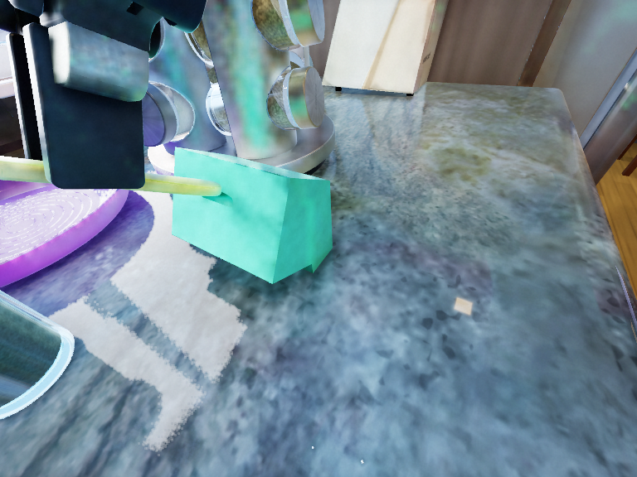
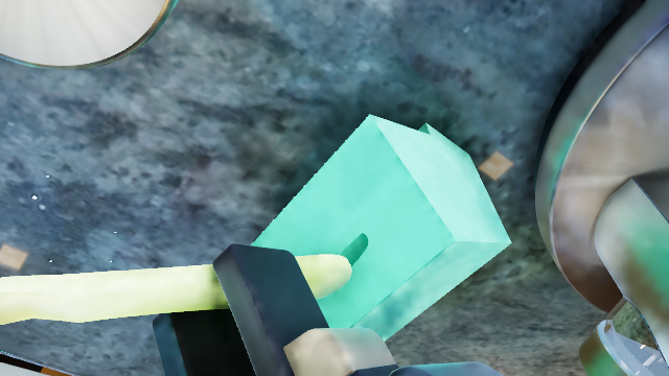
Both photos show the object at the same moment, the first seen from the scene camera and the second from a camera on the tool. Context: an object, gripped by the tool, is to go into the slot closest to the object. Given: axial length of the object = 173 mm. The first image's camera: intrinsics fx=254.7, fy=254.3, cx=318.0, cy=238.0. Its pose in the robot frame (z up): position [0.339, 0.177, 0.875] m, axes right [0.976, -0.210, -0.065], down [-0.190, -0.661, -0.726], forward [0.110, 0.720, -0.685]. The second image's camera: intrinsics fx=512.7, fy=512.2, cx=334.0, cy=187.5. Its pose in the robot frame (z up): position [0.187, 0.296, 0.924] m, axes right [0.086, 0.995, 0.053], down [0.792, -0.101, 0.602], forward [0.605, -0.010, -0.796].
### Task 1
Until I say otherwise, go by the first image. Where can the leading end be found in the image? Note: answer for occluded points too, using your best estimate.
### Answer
[216, 187]

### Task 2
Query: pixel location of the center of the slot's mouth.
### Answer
[216, 196]

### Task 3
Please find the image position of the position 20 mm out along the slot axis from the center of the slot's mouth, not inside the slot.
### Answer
[179, 197]

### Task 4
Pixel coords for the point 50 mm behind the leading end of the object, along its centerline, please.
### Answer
[84, 175]

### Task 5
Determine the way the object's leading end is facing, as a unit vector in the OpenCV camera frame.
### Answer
[0.50, -0.10, 0.86]

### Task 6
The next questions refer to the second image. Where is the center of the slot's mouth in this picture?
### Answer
[345, 260]

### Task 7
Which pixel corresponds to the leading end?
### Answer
[341, 279]

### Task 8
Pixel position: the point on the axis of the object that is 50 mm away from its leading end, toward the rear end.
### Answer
[217, 291]

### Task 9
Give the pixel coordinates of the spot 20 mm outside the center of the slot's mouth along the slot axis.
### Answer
[301, 260]

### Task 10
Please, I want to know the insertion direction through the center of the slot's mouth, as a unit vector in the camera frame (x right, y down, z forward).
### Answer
[0.66, 0.10, 0.75]

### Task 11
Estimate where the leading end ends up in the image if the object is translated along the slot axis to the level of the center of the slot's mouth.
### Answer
[347, 278]

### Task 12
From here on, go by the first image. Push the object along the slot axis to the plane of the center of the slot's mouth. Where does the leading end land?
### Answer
[221, 187]

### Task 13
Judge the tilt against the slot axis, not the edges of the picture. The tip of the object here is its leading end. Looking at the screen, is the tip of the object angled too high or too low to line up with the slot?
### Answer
Too low

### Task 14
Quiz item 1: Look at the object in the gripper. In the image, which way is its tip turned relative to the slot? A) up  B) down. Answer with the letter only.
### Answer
B

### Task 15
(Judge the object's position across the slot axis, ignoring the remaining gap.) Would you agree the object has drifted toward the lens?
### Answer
Yes

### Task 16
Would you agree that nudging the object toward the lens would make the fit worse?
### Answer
Yes

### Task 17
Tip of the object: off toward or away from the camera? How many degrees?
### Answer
Toward, 2°

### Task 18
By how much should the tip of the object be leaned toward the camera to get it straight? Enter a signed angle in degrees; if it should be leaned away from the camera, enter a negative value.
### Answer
-2°

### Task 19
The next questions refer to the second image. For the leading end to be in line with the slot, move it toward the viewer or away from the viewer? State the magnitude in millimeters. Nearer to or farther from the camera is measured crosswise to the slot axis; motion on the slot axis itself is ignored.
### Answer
away, 0.5 mm

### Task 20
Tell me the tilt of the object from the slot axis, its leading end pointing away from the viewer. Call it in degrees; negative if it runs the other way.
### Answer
+4

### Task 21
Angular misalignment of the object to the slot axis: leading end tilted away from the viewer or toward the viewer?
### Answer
away
